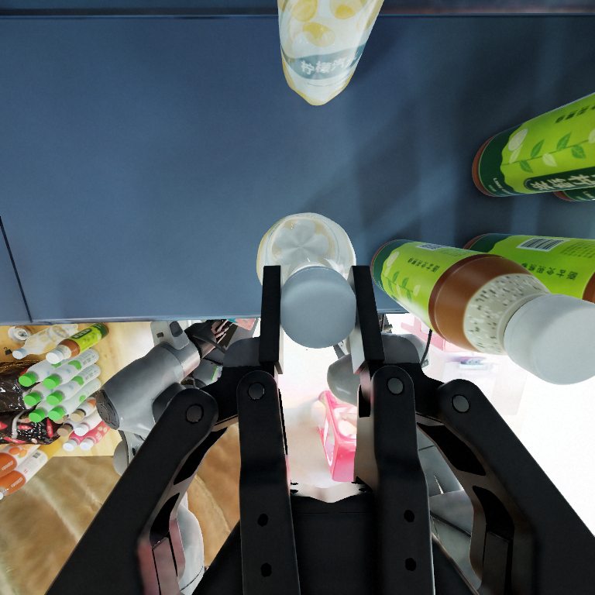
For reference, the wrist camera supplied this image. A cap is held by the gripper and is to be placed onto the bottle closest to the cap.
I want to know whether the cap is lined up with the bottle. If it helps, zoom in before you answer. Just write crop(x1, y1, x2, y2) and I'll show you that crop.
crop(260, 200, 380, 320)
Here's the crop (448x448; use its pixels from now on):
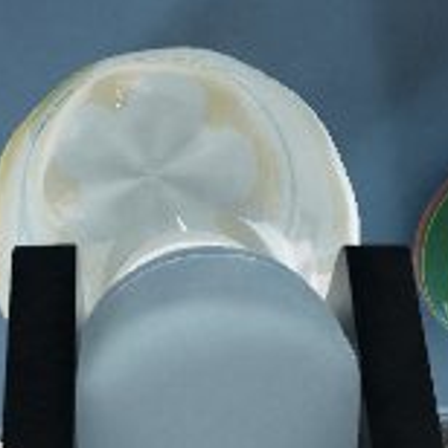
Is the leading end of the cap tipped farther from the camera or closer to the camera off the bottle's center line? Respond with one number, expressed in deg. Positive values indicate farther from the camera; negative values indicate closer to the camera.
-5.3
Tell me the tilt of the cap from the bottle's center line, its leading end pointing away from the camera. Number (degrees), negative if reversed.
-5.3
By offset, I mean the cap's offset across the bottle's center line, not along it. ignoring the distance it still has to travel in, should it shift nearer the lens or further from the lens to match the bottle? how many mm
nearer the lens, 3 mm
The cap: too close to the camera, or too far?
Too far
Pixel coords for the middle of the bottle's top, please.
x=198, y=339
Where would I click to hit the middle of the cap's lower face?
x=208, y=374
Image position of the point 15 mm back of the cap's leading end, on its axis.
x=221, y=434
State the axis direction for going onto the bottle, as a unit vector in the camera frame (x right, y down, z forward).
[-0.01, -0.29, 0.96]
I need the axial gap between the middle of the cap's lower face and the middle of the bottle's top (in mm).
5 mm
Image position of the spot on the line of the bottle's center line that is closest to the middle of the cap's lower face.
x=200, y=350
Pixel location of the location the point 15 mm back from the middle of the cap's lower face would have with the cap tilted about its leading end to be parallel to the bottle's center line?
x=219, y=421
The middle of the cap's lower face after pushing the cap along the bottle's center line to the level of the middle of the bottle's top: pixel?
x=205, y=362
